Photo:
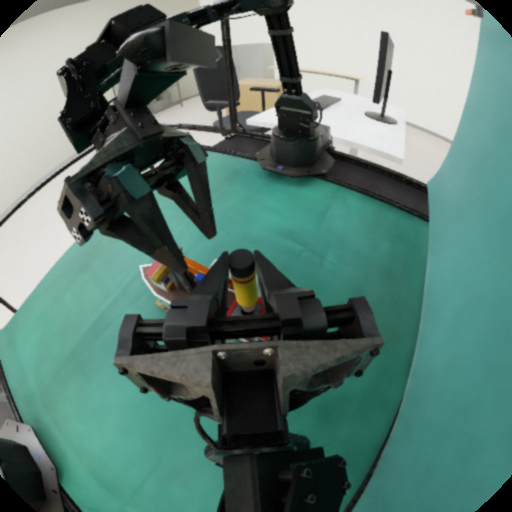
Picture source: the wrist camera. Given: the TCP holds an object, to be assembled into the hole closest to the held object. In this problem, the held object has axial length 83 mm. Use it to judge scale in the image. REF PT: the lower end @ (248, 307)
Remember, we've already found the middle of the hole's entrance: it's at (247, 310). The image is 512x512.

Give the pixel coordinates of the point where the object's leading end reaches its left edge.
(242, 308)

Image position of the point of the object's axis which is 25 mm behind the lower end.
(246, 295)

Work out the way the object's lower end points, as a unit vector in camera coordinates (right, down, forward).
[0.05, 0.67, 0.74]

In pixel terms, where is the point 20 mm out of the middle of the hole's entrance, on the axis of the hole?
(245, 302)

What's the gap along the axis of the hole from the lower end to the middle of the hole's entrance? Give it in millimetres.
Hard to tell from this far: roughly 0 to 17 mm. A closer look would settle it.

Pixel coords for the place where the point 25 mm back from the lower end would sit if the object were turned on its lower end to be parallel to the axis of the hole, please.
(246, 296)

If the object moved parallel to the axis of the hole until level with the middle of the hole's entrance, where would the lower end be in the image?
(248, 308)

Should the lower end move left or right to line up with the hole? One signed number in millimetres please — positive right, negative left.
-1.9

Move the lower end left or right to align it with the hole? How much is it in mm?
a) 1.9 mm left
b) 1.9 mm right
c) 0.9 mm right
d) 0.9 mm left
a

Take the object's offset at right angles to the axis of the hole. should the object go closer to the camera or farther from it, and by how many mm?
closer to the camera, 2.3 mm

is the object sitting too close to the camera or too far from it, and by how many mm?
too far from the camera, 2.3 mm

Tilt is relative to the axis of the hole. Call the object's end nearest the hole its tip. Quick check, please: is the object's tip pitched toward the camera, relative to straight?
Yes

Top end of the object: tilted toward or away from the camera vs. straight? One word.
away
